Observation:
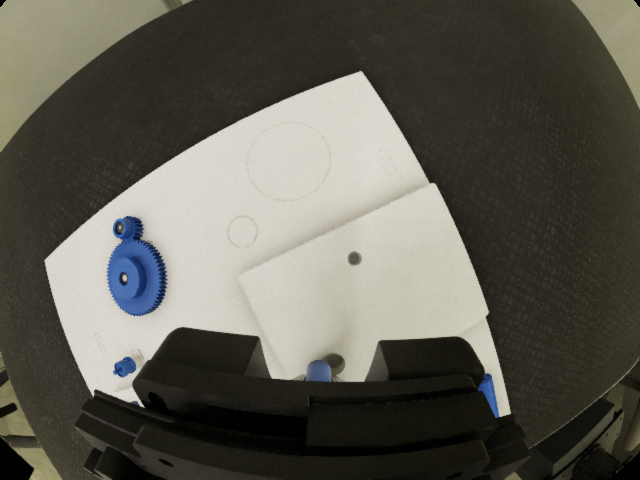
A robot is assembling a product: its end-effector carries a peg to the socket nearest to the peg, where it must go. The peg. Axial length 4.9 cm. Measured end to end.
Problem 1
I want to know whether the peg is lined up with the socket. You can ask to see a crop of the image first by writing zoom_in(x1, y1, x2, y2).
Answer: zoom_in(260, 320, 360, 420)
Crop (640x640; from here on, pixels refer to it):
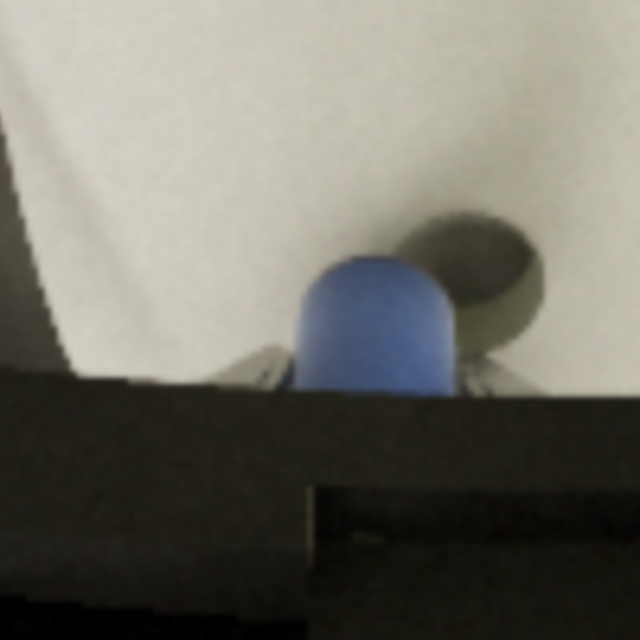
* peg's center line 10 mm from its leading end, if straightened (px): (372, 363)
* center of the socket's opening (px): (464, 285)
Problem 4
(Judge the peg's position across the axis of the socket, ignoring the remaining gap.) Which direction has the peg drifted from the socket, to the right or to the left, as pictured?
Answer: It has drifted to the left.
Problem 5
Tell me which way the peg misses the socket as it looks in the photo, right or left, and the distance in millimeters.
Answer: Left, 9.3 millimeters
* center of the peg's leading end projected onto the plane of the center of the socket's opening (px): (376, 306)
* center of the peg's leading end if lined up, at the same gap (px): (465, 301)
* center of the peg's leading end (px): (375, 323)
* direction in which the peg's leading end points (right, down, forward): [0.01, 0.07, 1.00]
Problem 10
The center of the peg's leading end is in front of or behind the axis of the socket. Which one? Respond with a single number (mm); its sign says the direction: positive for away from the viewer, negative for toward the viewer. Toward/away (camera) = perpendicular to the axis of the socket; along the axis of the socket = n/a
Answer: 2.5
